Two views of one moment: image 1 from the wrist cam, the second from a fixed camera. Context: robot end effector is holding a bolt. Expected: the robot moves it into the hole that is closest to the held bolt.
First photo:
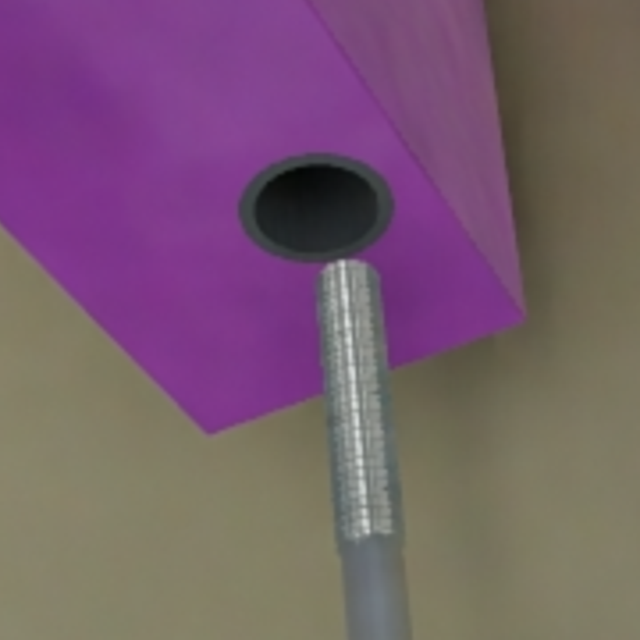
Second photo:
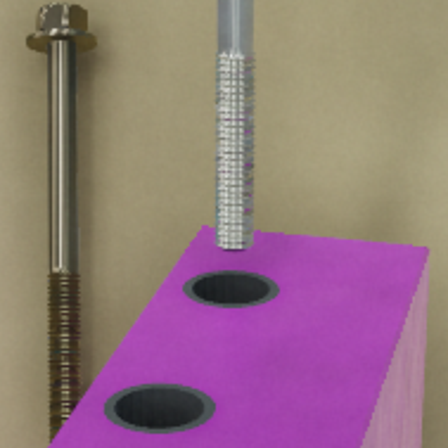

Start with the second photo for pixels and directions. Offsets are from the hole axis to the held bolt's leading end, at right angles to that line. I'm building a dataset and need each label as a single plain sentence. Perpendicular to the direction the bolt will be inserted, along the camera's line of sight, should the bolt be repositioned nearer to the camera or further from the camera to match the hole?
It should be repositioned nearer to the camera.
